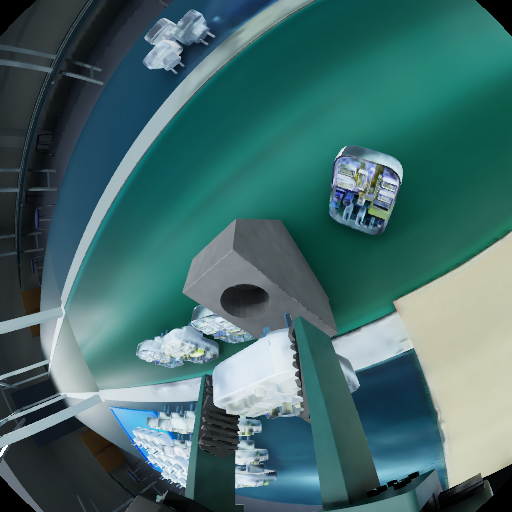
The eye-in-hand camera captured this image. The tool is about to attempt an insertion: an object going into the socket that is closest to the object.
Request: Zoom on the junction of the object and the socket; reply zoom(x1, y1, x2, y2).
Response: zoom(130, 240, 360, 470)
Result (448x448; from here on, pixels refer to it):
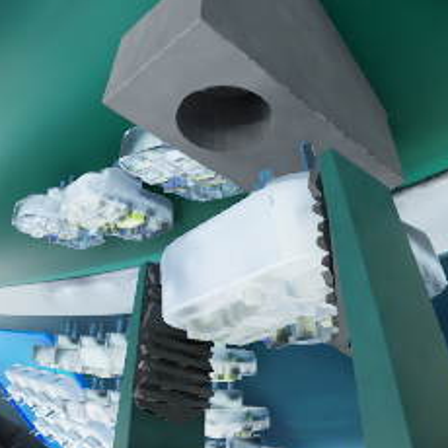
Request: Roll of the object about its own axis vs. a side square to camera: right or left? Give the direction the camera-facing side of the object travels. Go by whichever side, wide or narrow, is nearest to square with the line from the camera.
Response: left
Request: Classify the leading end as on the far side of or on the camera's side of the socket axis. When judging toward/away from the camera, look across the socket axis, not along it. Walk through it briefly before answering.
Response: Leading end at (284, 156), socket at (224, 121)
Gap along the axis ≈ 23.8 mm
Pushed straight in, it lands at (280, 109)
Its miss has a component of 9.8 px towards the camera
Scale that way ≈ 1.71 px/mm
Offset = 9.8 / 1.71 = 5.7 mm
=> camera's side
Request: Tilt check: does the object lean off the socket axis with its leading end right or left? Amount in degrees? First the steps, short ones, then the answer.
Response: Leading end at (284, 156)
50 mm back along its center line: (314, 285)
If it were straight, that would be at (296, 286)
The difference has a component of 18.9 px right
At about 3.39 px/mm, that's 18.9 / 3.39 = 5.6 mm
Its tail end leans asin(5.6 / 50) = 6° that way, so its leading end points left
=> left, 6°
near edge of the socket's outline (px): (221, 85)
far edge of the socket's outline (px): (227, 152)
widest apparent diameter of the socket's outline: 99 px
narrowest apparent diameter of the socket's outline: 67 px
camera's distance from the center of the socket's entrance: 18.4 cm
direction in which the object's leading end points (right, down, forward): [-0.13, -0.59, 0.79]
